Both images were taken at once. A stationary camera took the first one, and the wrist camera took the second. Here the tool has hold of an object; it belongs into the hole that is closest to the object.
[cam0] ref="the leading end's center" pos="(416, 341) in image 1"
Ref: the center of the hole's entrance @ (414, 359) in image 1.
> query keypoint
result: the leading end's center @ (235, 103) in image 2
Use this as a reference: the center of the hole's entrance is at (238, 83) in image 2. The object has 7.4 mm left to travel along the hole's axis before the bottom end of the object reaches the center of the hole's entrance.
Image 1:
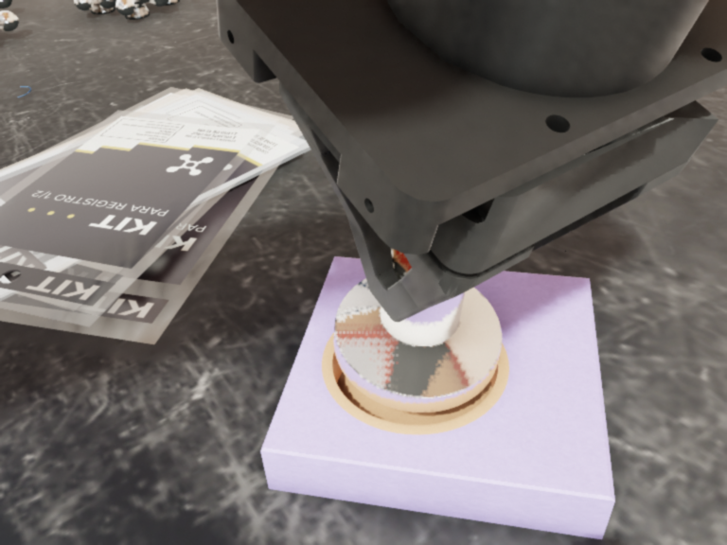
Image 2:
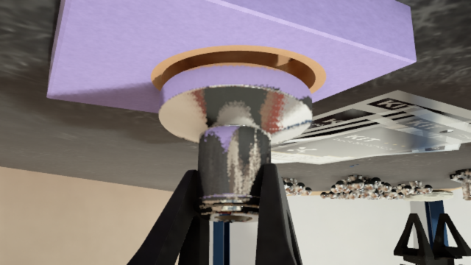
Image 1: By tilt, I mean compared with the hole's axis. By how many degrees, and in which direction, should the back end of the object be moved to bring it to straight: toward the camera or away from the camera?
8°, away from the camera
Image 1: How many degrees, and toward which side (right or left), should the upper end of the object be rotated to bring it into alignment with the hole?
4° to the left
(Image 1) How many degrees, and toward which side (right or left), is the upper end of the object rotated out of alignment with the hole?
4° to the right
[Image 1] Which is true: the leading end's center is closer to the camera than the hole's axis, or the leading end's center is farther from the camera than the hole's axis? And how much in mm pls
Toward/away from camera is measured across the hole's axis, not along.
Farther, 1 mm
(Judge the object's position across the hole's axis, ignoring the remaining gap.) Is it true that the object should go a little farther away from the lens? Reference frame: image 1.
No
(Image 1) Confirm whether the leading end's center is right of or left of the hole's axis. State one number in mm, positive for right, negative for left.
0
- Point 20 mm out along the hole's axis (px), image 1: (415, 316)
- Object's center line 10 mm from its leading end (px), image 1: (418, 323)
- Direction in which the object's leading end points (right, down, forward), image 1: [-0.03, 0.69, 0.73]
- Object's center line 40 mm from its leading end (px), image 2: (233, 209)
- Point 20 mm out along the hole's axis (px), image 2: (238, 135)
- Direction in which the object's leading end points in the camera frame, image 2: [0.02, -0.93, 0.38]
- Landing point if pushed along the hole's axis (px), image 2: (235, 84)
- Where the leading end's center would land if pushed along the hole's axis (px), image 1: (415, 356)
